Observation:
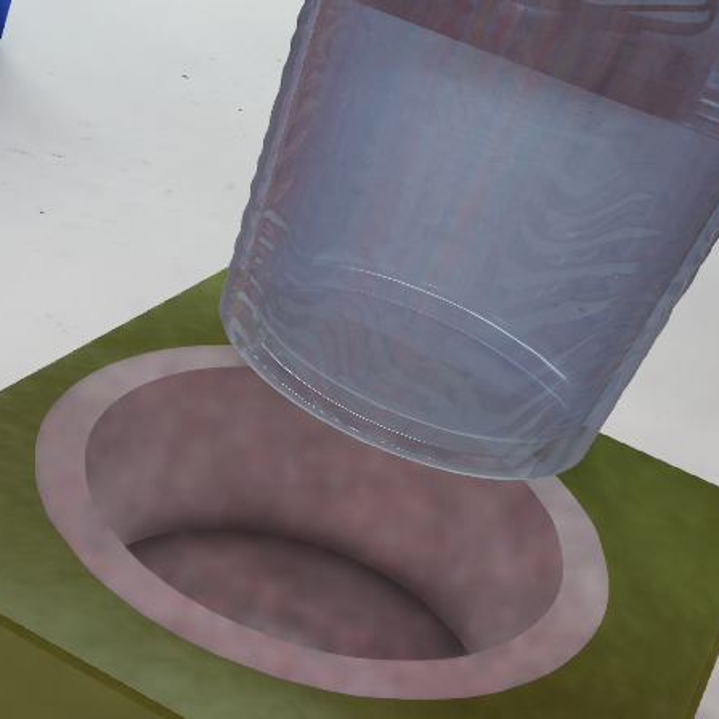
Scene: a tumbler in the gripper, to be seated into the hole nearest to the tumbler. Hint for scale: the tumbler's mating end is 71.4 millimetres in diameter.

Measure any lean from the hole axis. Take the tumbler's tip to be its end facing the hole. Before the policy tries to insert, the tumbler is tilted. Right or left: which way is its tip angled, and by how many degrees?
Left, 5 degrees

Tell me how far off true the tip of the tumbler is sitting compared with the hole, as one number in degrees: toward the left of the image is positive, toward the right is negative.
5°

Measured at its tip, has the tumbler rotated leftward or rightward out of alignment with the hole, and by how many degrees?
Leftward, 5°

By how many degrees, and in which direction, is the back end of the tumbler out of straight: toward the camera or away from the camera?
5°, away from the camera

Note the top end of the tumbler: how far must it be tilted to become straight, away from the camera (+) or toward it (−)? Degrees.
-5°

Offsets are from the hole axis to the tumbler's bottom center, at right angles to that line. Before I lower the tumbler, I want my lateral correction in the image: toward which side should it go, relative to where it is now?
The left.

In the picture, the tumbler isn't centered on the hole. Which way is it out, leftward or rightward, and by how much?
Rightward, 5 mm

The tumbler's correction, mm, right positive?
-5 mm

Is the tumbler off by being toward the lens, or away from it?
Away from the lens, 36 mm.

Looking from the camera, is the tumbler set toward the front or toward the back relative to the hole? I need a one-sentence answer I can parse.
It is set toward the back.

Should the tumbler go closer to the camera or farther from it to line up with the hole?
Closer
